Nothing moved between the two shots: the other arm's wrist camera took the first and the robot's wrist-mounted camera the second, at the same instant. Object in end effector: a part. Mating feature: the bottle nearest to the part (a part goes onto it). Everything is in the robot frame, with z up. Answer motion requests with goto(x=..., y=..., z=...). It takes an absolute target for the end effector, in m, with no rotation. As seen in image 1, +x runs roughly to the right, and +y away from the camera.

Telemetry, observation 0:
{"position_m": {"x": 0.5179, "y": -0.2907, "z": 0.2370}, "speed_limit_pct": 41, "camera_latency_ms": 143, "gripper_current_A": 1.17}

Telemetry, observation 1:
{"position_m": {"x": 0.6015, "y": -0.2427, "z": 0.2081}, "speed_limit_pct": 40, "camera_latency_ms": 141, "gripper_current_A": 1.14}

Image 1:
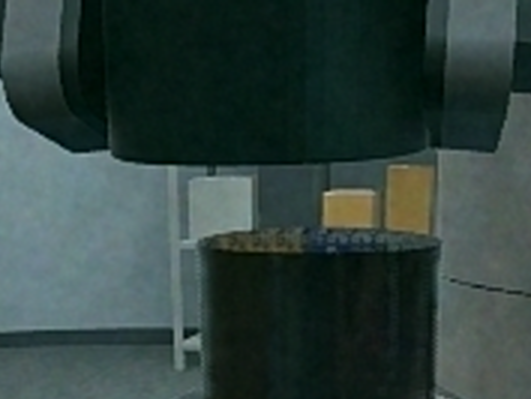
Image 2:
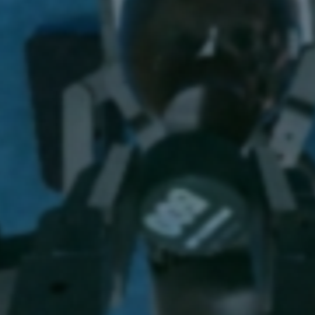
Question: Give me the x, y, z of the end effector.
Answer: {"x": 0.6015, "y": -0.2427, "z": 0.2081}
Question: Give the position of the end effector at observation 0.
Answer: {"x": 0.5179, "y": -0.2907, "z": 0.2370}
